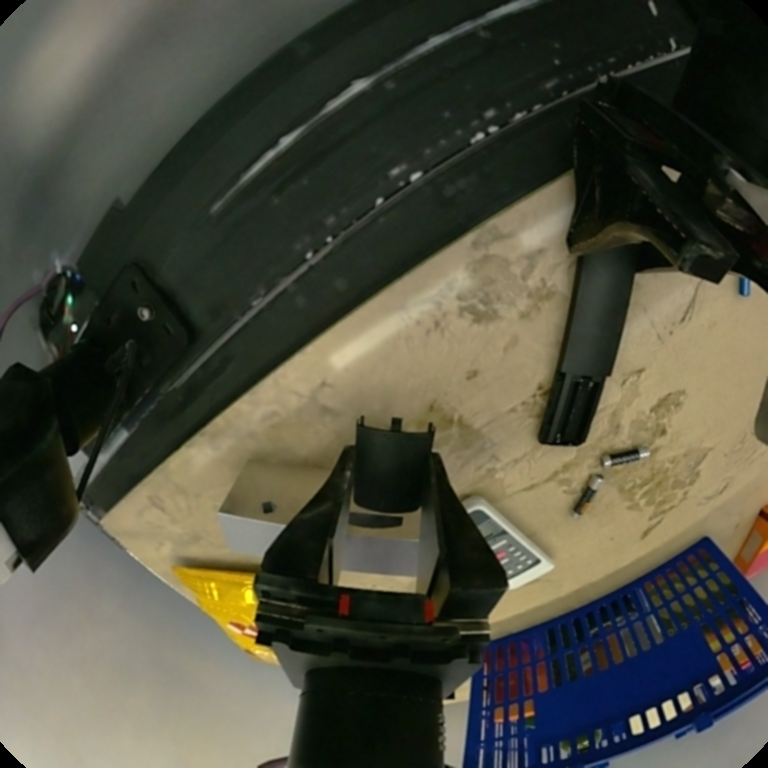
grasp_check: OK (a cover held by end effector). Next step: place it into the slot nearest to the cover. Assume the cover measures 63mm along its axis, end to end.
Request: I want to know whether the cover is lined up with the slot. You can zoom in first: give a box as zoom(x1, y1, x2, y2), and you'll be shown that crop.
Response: zoom(290, 390, 490, 590)
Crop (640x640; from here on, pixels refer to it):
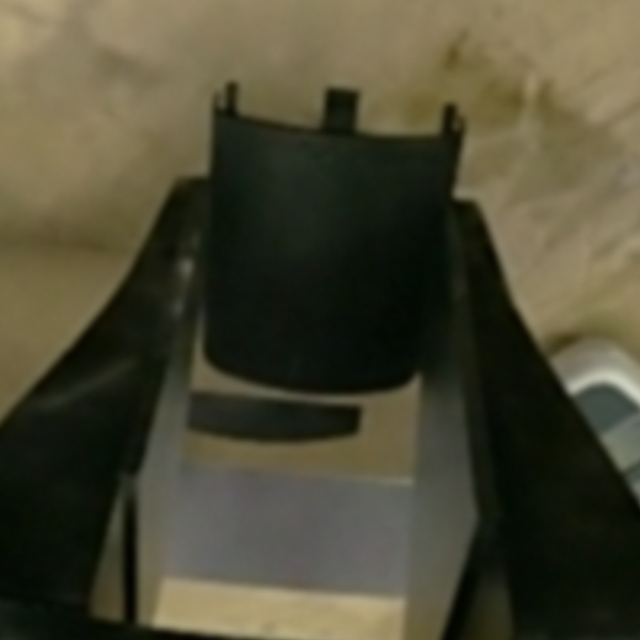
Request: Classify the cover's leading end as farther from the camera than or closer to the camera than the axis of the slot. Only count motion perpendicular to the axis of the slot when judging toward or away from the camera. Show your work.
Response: Leading end at (307, 383), slot at (252, 418)
Gap along the axis ≈ 20.4 mm
Pushed straight in, it lands at (300, 457)
Its miss has a component of 35.0 px closer to the camera
Scale that way ≈ 3.84 px/mm
Offset = 35.0 / 3.84 = 9.1 mm
Final answer: Closer
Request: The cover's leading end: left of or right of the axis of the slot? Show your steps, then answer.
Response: Leading end at (307, 383), slot at (252, 418)
Gap along the axis ≈ 20.4 mm
Pushed straight in, it lands at (300, 457)
Its miss has a component of 50.3 px right
Scale that way ≈ 5.27 px/mm
Offset = 50.3 / 5.27 = 9.5 mm
Final answer: Right
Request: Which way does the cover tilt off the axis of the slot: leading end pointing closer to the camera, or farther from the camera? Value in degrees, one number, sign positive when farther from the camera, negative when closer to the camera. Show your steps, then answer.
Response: Leading end at (307, 383)
50 mm back along its center line: (334, 154)
If it were straight, that would be at (328, 151)
The difference has a component of 3.1 px closer to the camera
At about 3.71 px/mm, that's 3.1 / 3.71 = 0.8 mm
Its tail end leans asin(0.8 / 50) = 1° that way, so its leading end points farther from the camera
Final answer: 1
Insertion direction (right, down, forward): [-0.06, 0.90, 0.43]
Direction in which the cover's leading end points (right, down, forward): [-0.08, 0.89, 0.45]
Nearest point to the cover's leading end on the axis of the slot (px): (256, 344)
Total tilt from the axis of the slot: 1°
